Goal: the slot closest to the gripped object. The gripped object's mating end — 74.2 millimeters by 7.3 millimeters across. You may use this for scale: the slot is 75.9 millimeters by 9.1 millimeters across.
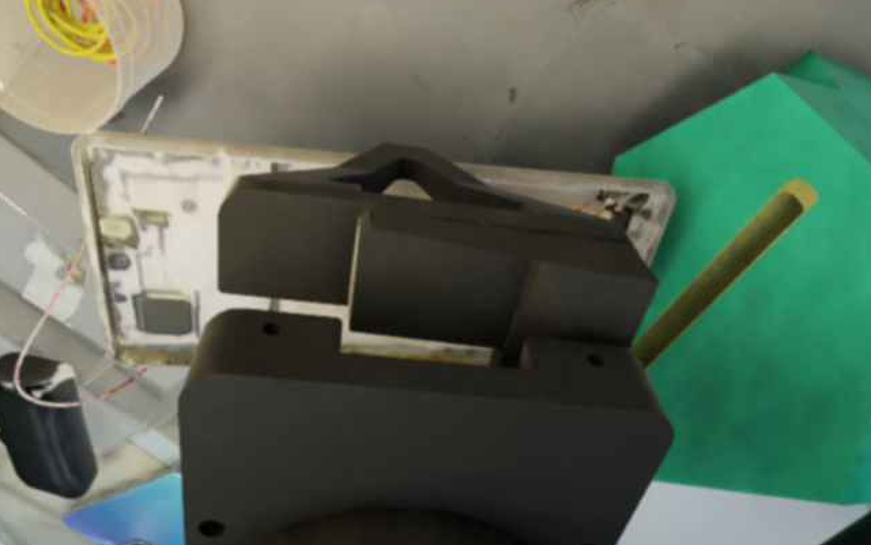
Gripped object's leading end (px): (637, 287)
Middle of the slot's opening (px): (702, 291)
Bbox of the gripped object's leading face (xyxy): [604, 188, 677, 371]
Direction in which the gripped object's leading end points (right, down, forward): [0.99, 0.06, 0.15]
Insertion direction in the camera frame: [0.92, 0.09, 0.37]
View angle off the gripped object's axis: 61.3°
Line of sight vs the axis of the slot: 43.3°
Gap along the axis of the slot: 8 mm
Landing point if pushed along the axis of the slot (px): (657, 289)
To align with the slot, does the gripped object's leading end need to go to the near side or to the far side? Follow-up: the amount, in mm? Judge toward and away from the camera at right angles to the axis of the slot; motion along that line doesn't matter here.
18 mm to the near side
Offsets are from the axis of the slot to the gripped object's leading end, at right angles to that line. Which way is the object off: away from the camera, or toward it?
away
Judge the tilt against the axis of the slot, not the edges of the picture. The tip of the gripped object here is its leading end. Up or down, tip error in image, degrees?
Up 1.9°
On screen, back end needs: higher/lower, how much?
Higher, 1.9°
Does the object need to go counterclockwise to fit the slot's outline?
No
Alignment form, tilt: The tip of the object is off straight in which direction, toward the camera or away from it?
The tip is off straight by 12.9° toward the camera.
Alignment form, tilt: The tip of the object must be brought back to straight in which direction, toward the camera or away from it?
The tip must be brought back 12.9° away from the camera.
